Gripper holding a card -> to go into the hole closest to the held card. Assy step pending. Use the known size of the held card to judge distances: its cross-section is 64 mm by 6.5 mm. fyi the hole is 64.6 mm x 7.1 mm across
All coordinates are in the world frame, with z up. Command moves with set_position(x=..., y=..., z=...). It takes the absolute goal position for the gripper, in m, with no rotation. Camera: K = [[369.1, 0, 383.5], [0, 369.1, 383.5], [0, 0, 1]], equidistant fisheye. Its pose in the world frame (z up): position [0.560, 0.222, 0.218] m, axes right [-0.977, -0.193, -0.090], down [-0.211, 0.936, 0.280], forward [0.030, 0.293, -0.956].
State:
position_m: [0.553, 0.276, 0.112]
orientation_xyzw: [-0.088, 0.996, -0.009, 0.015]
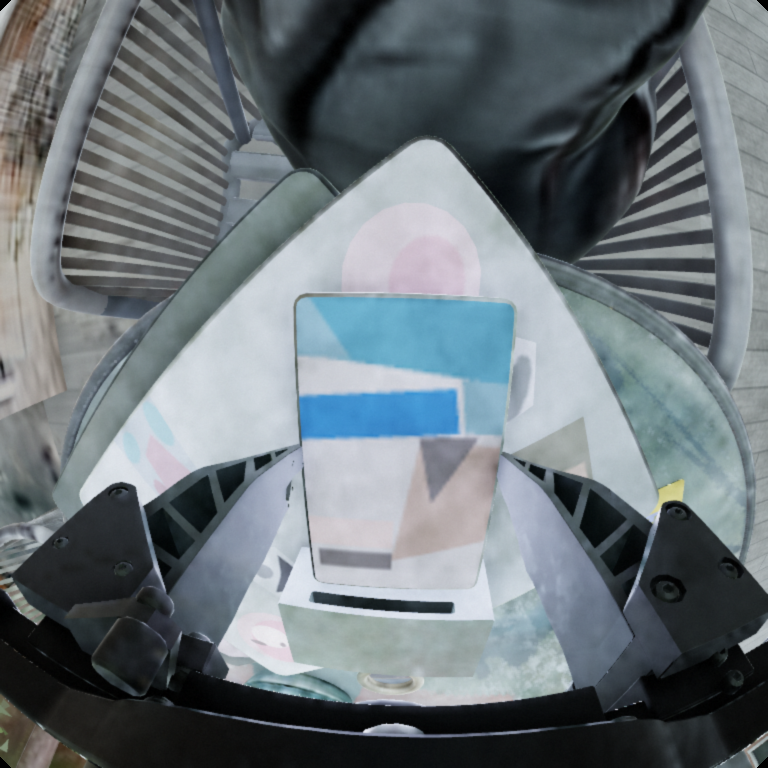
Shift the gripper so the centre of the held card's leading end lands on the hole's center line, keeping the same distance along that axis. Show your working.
Now at [0.553, 0.276, 0.112]
Move by [0.005, 0.001, -0.006]
x: 0.553 + 0.005 = 0.558
y: 0.276 + 0.001 = 0.277
z: 0.112 - 0.006 = 0.106
Final answer: set_position(x=0.558, y=0.277, z=0.106)
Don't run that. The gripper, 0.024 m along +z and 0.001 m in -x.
set_position(x=0.552, y=0.276, z=0.136)
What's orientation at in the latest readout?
[-0.088, 0.996, -0.009, 0.015]
